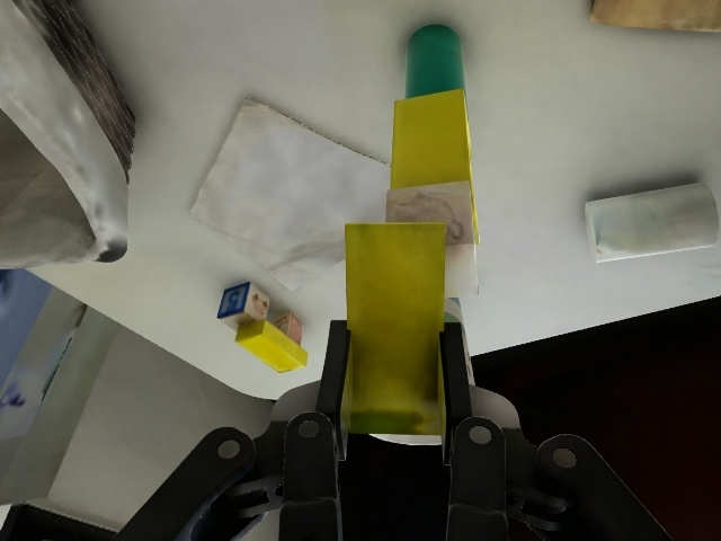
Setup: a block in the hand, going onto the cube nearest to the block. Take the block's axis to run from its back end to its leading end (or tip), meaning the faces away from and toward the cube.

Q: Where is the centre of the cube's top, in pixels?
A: (433, 274)
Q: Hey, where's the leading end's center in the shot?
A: (395, 301)
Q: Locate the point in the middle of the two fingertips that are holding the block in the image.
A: (395, 340)
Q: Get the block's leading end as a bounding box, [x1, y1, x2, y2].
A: [344, 222, 445, 365]
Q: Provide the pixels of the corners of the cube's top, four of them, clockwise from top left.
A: (381, 251), (475, 242), (480, 296), (397, 302)
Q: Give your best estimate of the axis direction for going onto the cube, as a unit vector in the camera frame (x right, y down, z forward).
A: [0.07, -0.79, 0.61]
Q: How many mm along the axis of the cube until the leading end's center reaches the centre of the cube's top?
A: 9.8 mm
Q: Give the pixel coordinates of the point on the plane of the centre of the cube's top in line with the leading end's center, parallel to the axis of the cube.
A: (396, 277)
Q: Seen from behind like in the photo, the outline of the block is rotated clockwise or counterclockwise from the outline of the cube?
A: clockwise
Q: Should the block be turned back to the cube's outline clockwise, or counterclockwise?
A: counterclockwise
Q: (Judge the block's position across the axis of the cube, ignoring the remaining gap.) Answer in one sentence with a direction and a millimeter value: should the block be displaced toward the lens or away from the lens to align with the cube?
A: It should be displaced 1.4 mm toward the lens.
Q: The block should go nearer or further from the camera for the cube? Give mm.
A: Nearer, 1.4 mm.
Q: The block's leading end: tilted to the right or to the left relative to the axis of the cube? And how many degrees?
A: left, 1°
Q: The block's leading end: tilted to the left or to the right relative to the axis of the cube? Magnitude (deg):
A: left, 1°
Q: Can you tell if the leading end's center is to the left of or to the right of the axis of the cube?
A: left
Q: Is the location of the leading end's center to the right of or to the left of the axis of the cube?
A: left
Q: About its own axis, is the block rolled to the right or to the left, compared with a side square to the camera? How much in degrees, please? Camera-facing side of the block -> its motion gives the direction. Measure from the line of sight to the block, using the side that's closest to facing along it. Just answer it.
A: left, 2°
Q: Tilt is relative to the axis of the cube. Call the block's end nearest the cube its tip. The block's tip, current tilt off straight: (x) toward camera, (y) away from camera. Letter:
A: y
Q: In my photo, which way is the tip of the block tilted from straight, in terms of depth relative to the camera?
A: Away from the camera
